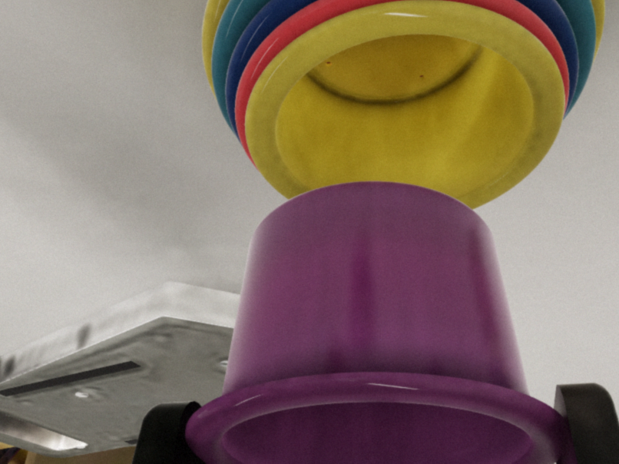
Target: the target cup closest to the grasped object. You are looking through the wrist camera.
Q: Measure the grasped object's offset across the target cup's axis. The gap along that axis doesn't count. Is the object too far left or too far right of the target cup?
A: left
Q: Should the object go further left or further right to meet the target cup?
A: right
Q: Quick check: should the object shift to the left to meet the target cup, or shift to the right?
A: It should shift to the right.
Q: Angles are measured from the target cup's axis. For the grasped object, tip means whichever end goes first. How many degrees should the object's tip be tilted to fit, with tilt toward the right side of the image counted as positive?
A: -2.9°
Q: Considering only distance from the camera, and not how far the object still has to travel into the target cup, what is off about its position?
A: It is too far from the camera
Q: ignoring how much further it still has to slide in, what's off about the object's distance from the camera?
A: it's too far
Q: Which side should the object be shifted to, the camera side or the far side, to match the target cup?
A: The camera side, 9.6 mm.
